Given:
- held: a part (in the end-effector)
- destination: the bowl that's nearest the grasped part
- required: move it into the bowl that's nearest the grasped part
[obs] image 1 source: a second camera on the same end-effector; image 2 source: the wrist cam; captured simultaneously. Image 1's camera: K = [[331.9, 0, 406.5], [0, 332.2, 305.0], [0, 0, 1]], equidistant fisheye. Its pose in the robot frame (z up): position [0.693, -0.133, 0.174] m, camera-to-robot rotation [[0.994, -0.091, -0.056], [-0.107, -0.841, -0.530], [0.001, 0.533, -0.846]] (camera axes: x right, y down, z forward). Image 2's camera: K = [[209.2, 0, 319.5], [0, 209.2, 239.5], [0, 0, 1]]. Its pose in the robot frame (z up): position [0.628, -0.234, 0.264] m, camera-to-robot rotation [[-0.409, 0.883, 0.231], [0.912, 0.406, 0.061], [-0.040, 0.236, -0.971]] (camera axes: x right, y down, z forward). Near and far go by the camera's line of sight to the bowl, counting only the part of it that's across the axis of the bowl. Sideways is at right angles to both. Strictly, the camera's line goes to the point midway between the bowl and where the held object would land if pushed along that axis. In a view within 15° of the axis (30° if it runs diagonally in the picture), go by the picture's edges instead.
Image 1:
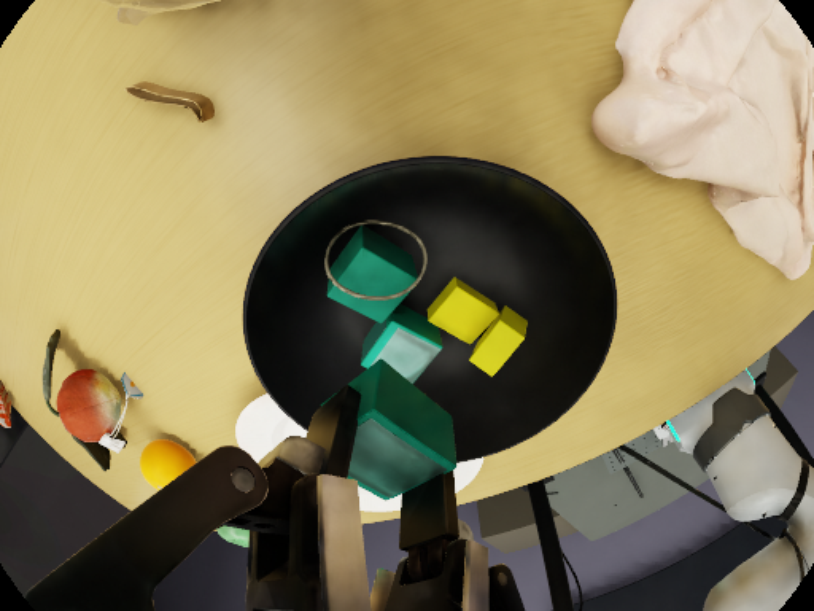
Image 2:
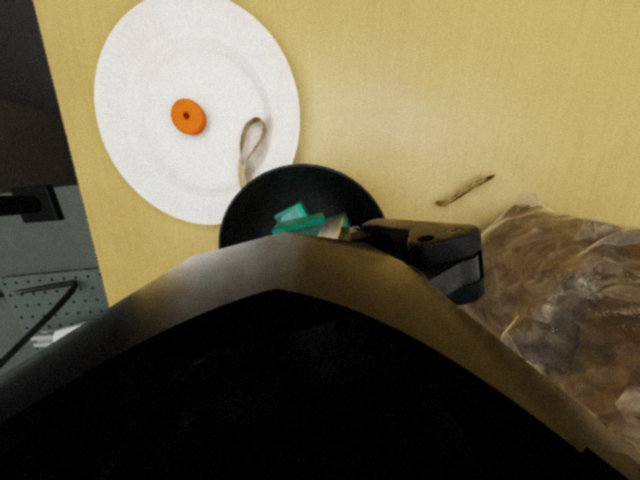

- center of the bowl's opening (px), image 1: (435, 366)
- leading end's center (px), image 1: (386, 411)
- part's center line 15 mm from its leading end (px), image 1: (383, 439)
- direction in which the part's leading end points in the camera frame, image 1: [0.03, -0.45, 0.89]
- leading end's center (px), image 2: (304, 237)
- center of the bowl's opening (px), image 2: (303, 255)
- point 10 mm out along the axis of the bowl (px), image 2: (302, 258)
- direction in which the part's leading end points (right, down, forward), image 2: [-0.06, -0.26, 0.96]
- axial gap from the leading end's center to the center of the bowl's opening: 19 mm
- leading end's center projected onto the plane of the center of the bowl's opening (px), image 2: (306, 233)
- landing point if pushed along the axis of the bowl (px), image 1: (388, 379)
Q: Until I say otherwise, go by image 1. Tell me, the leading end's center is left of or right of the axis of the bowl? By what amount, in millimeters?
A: 21 mm left
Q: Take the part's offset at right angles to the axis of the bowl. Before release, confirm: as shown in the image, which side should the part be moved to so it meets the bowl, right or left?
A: Right
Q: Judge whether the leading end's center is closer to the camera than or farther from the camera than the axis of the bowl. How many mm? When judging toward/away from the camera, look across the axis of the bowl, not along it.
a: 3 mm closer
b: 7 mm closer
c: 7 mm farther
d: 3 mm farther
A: c
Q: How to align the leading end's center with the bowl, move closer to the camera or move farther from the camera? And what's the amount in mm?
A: 7 mm closer
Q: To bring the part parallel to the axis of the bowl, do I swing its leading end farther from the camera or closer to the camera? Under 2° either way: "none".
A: closer
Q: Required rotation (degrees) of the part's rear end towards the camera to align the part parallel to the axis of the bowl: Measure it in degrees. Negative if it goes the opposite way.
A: -6
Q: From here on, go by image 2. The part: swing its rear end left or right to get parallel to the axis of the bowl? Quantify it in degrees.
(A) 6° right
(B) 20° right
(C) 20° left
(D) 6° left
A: D
